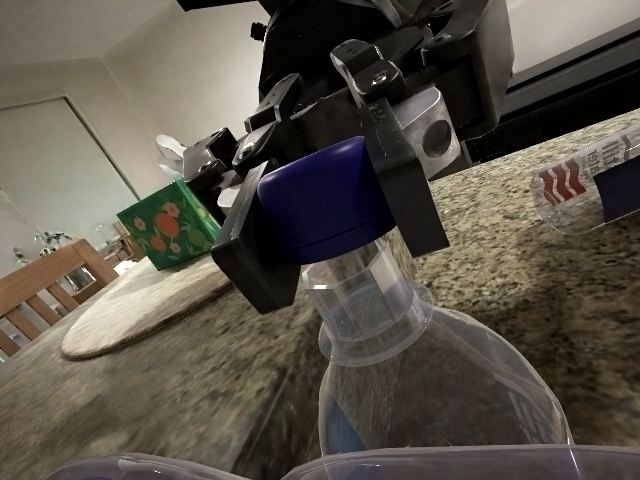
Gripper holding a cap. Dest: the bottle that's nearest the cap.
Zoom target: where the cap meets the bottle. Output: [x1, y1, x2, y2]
[270, 140, 460, 330]
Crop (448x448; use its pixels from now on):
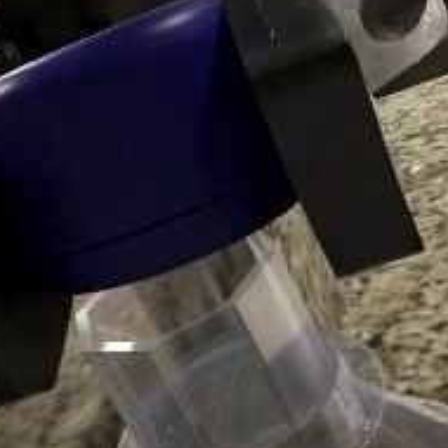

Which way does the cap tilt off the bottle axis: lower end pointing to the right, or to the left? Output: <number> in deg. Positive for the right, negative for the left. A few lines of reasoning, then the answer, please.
Lower end at (174, 229)
20 mm back along its center line: (98, 43)
If it were straight, that would be at (81, 53)
The difference has a component of 20.3 px to the right
At about 10.48 px/mm, that's 20.3 / 10.48 = 1.9 mm
Its top leans asin(1.9 / 20) = 5° that way, so its lower end points to the left
Final answer: -5

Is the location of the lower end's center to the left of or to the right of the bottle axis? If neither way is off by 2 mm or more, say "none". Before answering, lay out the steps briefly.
Lower end at (174, 229), bottle at (170, 283)
Gap along the axis ≈ 5.7 mm
Pushed straight on, it lands at (198, 275)
Its miss has a component of 28.2 px to the right
Scale that way ≈ 9.53 px/mm
Offset = 28.2 / 9.53 = 3.0 mm
Final answer: right

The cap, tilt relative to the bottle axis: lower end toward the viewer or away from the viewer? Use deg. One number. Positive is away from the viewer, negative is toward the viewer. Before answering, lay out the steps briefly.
If it were straight, the cap would be seen about 70° from end-on
It's seen about 77° from end-on
Its top leans 77 - 70 = 7° away from the viewer, so its lower end points toward the viewer
Final answer: -7

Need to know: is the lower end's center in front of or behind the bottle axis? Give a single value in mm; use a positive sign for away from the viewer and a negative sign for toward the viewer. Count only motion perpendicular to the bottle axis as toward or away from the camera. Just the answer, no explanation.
-1.5

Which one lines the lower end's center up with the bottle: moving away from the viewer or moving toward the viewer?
away

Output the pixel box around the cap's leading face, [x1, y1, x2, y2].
[42, 171, 313, 296]

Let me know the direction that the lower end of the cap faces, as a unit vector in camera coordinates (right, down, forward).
[0.38, 0.90, 0.20]

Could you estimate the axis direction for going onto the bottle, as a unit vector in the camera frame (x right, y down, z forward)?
[0.46, 0.83, 0.32]

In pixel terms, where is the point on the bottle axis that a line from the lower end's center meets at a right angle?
(146, 239)

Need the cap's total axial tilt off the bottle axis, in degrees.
9
